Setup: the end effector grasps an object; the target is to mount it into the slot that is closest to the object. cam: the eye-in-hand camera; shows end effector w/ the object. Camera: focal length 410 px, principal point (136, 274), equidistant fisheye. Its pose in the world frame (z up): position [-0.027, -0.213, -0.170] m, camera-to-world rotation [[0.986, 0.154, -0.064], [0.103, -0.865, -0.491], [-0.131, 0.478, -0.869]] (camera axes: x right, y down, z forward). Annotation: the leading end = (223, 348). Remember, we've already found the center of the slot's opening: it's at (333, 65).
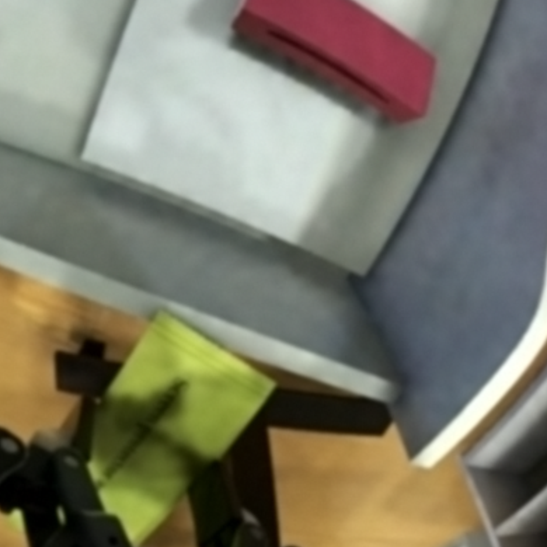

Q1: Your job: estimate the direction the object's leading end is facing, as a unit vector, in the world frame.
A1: [0.42, 0.84, -0.35]

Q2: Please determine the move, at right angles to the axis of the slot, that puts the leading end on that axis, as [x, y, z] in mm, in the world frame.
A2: [1.0, -0.4, -0.3]

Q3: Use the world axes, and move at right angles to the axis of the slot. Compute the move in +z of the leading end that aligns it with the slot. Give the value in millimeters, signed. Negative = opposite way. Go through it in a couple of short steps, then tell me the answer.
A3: Move right ≈ 0.9 mm, along [0.95, -0.12, 0.30]
Move away from the camera ≈ 0.7 mm, along [0.22, -0.46, -0.86]
z: 0.9 × 0.3 + 0.7 × -0.86 = -0.3 mm
Answer: -0.3

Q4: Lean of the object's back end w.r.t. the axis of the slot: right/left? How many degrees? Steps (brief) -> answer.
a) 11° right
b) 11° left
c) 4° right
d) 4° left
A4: Leading end at (223, 348)
50 mm back along its center line: (150, 443)
If it were straight, that would be at (170, 455)
The difference has a component of 23.7 px left
At about 2.41 px/mm, that's 23.7 / 2.41 = 9.8 mm
Its back end leans asin(9.8 / 50) = 11° that way, so its leading end points right
Answer: b

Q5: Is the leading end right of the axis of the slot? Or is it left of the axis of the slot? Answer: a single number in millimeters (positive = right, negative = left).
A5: -0.9

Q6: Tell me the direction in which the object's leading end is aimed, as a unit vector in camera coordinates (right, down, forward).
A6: [0.55, -0.83, -0.14]

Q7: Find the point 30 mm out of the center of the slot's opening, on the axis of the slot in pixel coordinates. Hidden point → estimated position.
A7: (314, 125)

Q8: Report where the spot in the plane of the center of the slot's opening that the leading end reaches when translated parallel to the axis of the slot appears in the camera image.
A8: (331, 64)
